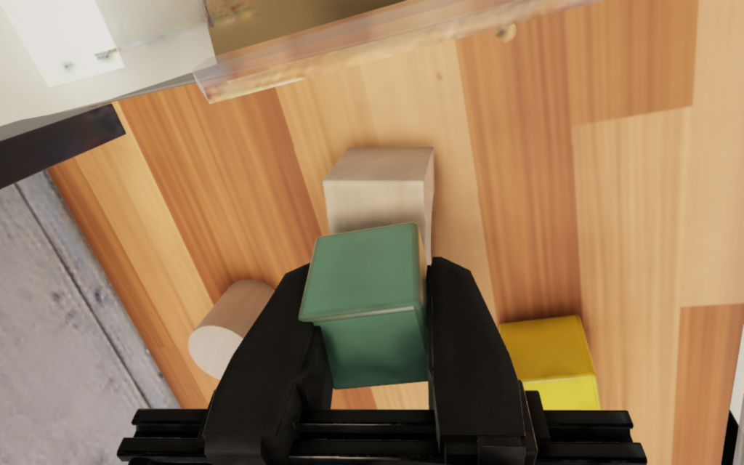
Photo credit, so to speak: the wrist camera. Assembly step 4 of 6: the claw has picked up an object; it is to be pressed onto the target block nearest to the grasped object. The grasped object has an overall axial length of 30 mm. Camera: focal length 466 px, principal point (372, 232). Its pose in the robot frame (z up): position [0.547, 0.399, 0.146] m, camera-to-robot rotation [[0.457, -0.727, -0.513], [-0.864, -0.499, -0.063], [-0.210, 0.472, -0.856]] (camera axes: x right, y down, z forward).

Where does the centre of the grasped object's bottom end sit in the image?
(377, 265)

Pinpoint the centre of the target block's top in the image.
(379, 273)

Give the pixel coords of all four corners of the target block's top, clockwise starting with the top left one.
(321, 180), (424, 180), (429, 353), (344, 346)

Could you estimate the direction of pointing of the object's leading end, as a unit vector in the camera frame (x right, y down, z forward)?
[0.06, -0.62, 0.78]

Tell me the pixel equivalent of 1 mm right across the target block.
3.3

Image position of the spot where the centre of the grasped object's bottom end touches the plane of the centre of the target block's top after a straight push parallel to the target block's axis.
(382, 250)

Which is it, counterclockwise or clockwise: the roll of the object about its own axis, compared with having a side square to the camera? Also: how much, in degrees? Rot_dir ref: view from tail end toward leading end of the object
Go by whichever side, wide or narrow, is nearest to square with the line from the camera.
counterclockwise, 16 deg

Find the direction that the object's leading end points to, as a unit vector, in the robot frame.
[0.08, 0.21, -0.97]

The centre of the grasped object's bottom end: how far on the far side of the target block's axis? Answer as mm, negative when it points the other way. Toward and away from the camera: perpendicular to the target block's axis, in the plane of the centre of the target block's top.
-8.3

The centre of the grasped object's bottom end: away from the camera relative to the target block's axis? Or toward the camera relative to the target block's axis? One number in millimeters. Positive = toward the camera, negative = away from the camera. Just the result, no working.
8.3

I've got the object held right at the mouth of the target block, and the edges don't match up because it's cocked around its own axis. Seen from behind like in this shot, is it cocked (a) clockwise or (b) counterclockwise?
b

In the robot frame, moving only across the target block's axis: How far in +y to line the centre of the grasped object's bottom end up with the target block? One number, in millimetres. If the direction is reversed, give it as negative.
-3.0

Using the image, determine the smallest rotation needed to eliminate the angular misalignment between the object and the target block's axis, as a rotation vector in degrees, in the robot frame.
[-12, 5, 0]

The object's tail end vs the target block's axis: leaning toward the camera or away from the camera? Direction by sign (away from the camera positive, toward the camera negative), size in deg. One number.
7

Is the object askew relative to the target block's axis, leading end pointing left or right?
left

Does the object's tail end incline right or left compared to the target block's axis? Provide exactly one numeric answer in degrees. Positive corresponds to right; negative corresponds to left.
11

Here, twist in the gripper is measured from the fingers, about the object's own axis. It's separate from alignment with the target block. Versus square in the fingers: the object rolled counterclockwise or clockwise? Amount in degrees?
counterclockwise, 9 deg
